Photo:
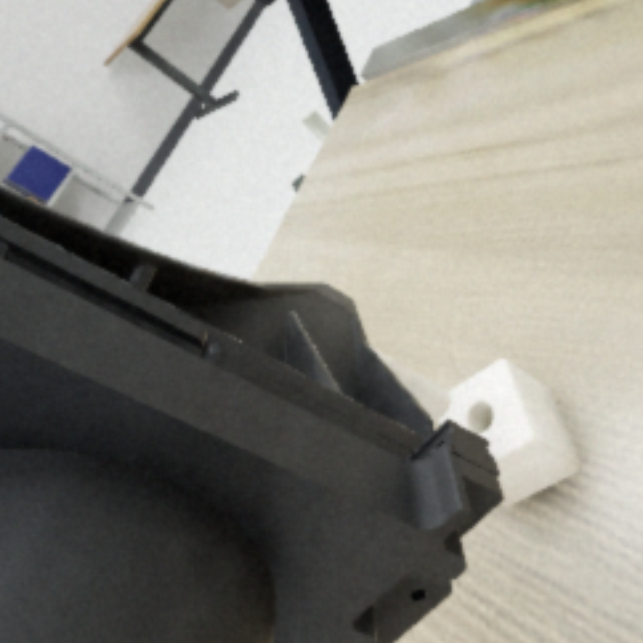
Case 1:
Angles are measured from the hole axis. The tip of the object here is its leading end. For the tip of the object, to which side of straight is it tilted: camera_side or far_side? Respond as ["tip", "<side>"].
["tip", "camera_side"]

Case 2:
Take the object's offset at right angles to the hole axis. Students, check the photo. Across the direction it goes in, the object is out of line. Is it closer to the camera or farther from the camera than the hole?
Farther

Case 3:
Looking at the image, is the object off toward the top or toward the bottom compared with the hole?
It's off toward the bottom of the image.

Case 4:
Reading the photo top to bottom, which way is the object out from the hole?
Toward the bottom
